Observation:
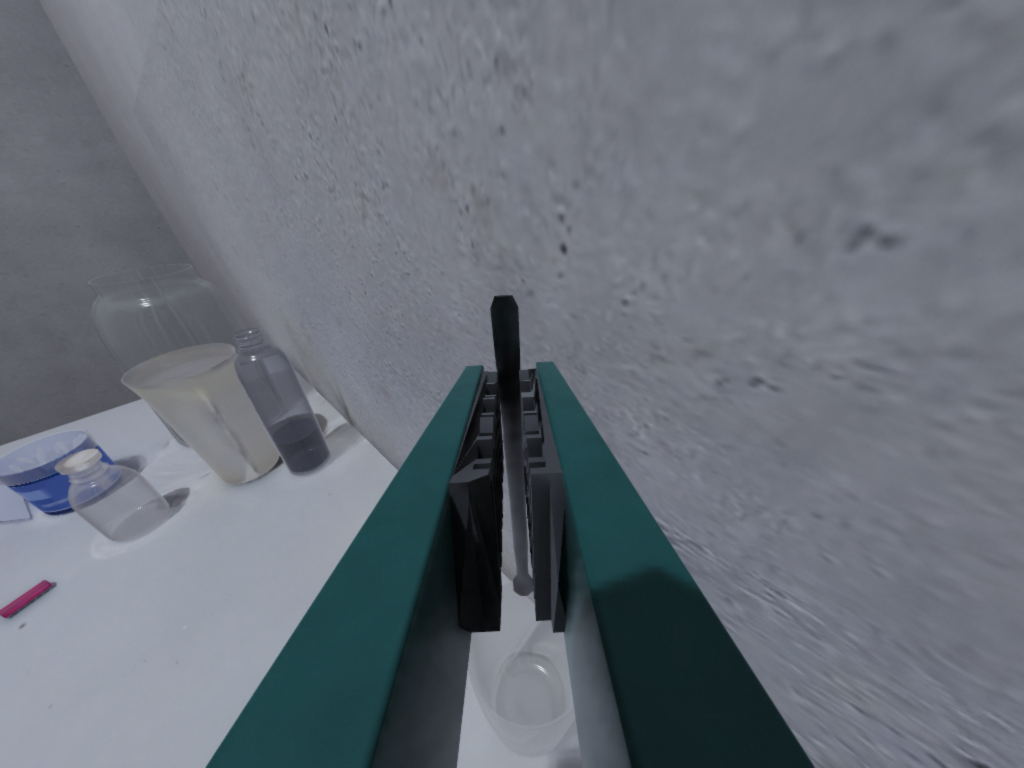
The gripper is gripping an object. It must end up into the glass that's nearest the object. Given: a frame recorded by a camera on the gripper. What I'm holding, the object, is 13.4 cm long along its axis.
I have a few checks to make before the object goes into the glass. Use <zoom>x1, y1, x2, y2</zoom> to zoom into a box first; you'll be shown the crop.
<zoom>400, 408, 760, 768</zoom>
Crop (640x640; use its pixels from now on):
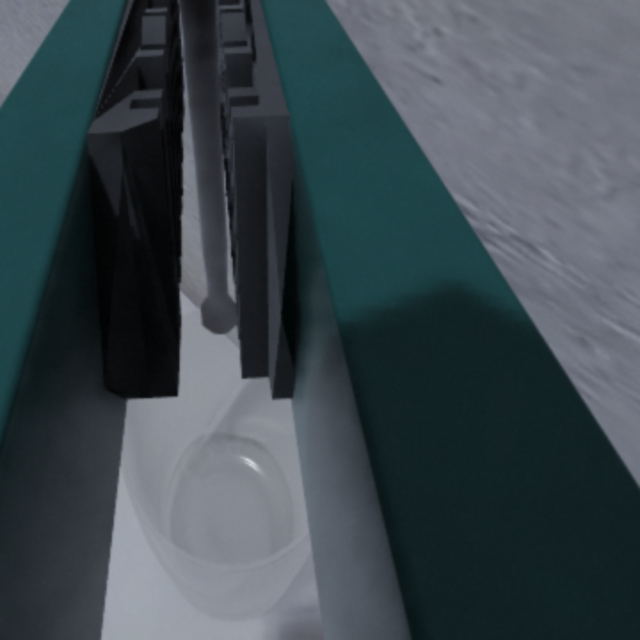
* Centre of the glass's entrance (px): (228, 416)
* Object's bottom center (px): (220, 332)
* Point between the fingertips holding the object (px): (200, 9)
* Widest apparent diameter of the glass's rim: 257 px
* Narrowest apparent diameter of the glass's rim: 212 px
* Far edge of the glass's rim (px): (222, 306)
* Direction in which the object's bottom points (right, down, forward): [0.05, 0.82, 0.57]
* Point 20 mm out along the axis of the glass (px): (226, 387)
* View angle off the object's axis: 23°
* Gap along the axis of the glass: 64.4 mm
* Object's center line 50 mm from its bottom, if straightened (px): (213, 207)
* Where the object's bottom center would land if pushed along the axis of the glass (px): (226, 437)
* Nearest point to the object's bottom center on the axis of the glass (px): (222, 308)
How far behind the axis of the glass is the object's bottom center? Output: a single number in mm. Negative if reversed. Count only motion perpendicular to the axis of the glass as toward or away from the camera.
-5.5
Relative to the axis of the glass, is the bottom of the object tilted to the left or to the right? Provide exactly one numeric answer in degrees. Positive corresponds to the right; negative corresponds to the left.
0
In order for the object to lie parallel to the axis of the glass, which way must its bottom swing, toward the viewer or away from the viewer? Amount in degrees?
Toward, 2°
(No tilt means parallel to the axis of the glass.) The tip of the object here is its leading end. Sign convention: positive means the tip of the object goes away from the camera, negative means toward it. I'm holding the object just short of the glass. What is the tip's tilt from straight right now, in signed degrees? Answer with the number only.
2
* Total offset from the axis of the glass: 5.6 mm
